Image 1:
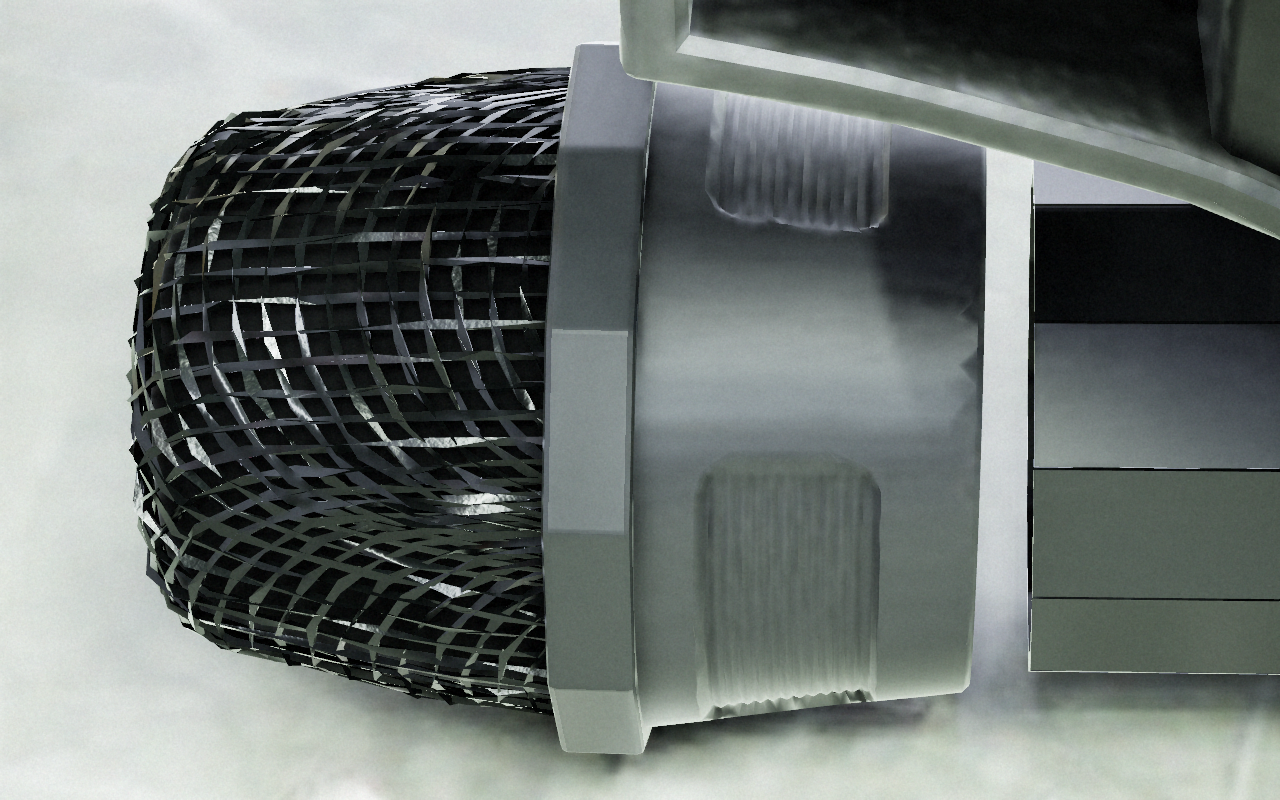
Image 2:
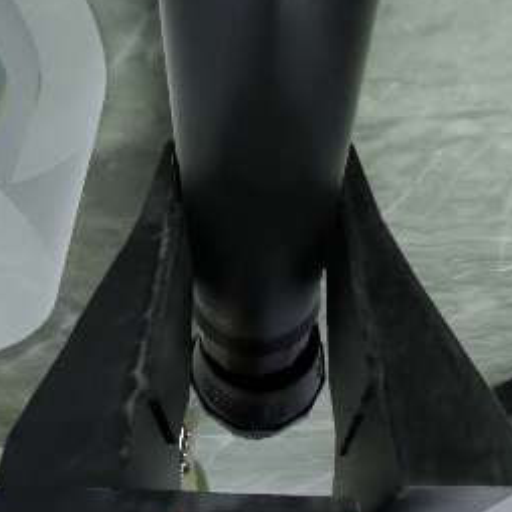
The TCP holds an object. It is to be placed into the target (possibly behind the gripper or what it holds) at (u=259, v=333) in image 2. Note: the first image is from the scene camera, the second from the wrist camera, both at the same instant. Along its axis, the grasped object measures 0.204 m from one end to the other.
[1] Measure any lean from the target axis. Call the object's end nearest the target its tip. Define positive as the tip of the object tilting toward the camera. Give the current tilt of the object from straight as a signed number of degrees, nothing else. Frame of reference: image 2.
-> -2
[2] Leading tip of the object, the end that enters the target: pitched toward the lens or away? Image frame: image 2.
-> Away
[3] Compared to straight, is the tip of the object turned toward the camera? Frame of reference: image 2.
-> No
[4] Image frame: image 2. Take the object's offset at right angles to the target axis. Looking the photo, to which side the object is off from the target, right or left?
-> Left
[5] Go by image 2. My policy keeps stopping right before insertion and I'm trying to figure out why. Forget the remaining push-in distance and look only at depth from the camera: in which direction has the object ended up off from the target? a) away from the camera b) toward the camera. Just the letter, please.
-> a
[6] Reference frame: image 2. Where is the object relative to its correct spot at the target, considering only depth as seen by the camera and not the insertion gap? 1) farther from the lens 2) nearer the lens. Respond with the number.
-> 1
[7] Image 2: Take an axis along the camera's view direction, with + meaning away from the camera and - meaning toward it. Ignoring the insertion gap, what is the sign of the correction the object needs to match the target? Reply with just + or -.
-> -
